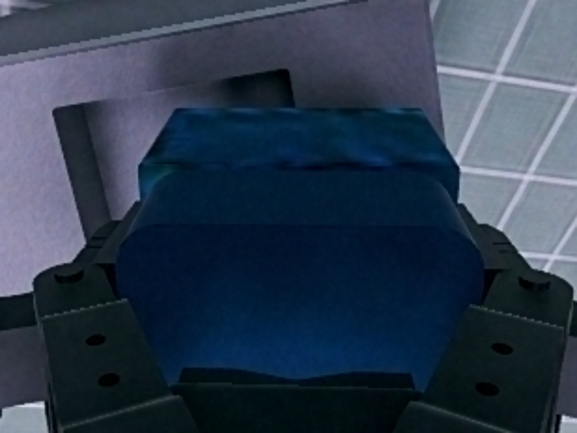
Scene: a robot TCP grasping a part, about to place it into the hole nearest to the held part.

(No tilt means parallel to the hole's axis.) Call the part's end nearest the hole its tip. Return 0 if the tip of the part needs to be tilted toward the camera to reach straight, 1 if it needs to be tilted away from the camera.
1
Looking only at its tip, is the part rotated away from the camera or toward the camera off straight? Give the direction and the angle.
Toward the camera, 4°
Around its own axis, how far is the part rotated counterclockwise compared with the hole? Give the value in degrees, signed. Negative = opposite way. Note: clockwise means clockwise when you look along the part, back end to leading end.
-9
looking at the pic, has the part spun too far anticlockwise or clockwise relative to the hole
clockwise
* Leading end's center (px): [296, 220]
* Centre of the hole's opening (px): [192, 201]
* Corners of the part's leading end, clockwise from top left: [172, 107], [423, 107], [410, 324], [185, 320]
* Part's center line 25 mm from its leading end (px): [296, 270]
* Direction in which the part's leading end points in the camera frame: [0.06, -0.29, 0.95]
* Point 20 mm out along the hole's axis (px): [180, 232]
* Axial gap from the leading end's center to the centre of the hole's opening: 3.7 mm
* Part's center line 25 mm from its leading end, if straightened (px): [298, 264]
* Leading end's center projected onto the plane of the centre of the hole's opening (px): [296, 215]
